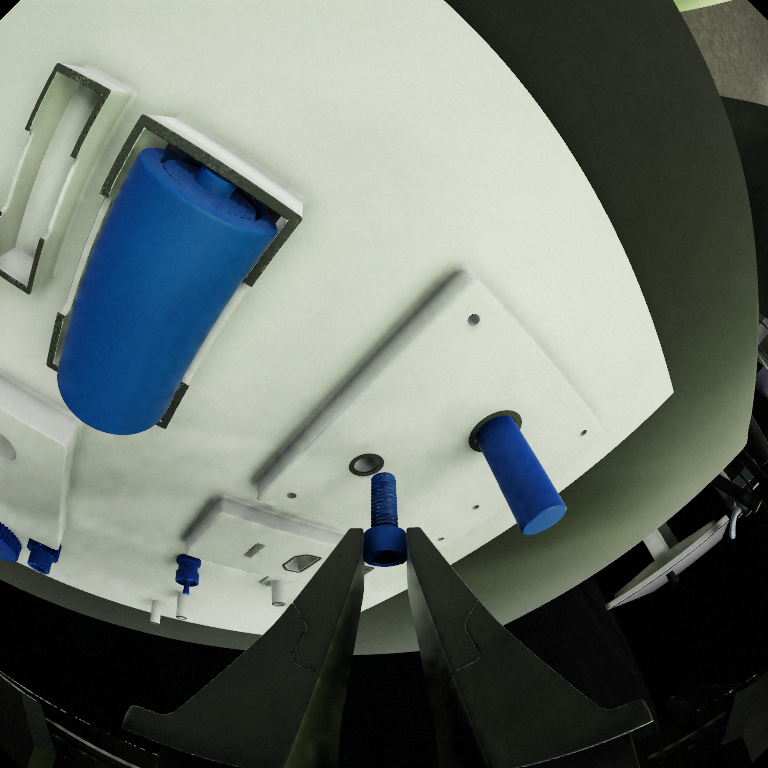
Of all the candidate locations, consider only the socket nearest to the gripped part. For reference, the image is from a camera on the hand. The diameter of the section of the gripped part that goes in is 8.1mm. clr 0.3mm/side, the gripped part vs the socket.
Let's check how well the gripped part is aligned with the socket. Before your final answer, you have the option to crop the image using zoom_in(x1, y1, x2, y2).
zoom_in(280, 370, 460, 550)
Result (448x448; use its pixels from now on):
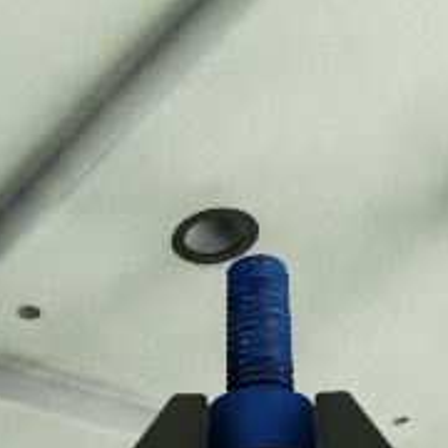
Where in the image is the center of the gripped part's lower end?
(257, 272)
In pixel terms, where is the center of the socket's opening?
(215, 237)
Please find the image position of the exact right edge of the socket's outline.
(245, 230)
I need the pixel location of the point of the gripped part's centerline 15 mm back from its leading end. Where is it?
(260, 371)
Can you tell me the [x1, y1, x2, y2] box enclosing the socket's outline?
[185, 217, 245, 256]
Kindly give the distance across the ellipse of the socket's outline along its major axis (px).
62
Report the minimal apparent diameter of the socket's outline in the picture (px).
38
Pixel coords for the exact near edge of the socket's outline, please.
(210, 218)
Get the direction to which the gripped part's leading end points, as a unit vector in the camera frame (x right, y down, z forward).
[-0.02, -0.63, 0.78]
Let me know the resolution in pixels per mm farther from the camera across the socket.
4.3
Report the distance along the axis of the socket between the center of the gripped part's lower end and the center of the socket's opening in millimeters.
11.3 mm
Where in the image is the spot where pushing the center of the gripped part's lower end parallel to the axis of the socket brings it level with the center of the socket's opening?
(241, 208)
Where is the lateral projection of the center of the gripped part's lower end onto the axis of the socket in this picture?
(229, 300)
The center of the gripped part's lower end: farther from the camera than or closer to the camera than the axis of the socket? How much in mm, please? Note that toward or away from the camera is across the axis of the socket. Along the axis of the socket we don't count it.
4.9 mm closer
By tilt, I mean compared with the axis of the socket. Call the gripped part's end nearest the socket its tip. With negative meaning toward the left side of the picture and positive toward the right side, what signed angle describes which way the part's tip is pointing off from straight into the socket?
+10.3°
